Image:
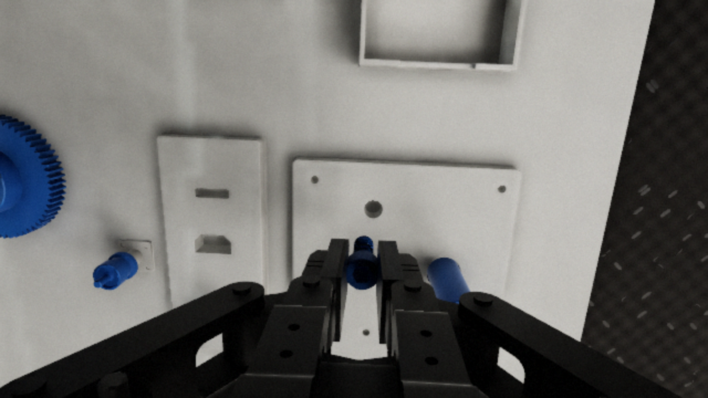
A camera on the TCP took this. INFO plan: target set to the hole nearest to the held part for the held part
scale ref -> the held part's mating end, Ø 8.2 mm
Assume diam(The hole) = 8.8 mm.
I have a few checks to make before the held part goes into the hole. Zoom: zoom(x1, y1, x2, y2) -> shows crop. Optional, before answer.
zoom(310, 160, 430, 280)
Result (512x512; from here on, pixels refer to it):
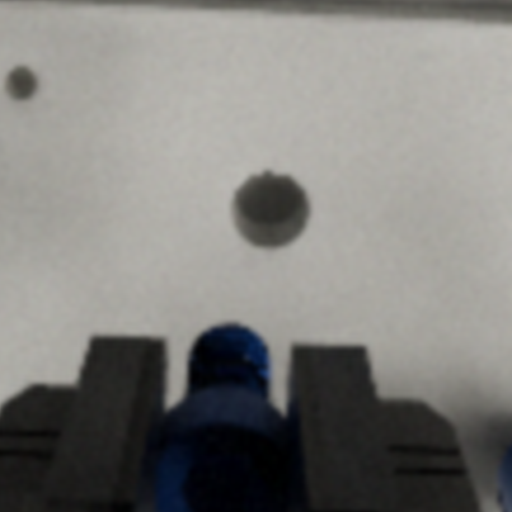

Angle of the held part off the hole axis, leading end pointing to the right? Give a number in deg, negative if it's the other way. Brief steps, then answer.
Leading end at (229, 360)
20 mm back along its center line: (225, 448)
If it were straight, that would be at (227, 443)
The difference has a component of 2.3 px to the left
At about 10.99 px/mm, that's 2.3 / 10.99 = 0.2 mm
Its rear end leans asin(0.2 / 20) = 1° that way, so its leading end points to the right
Answer: 1

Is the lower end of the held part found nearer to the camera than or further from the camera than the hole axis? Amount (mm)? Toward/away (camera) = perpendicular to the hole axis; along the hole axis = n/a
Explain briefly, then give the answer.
Leading end at (229, 360), hole at (269, 211)
Gap along the axis ≈ 27.2 mm
Pushed straight in, it lands at (231, 272)
Its miss has a component of 60.9 px further from the camera
Scale that way ≈ 8.24 px/mm
Offset = 60.9 / 8.24 = 7.4 mm
Answer: further, 7.4 mm

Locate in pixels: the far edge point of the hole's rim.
(269, 248)

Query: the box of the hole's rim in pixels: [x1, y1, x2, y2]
[231, 173, 308, 247]

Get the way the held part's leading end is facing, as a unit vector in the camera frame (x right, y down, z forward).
[0.04, -0.29, 0.96]

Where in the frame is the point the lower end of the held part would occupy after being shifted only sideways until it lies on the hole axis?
(273, 291)
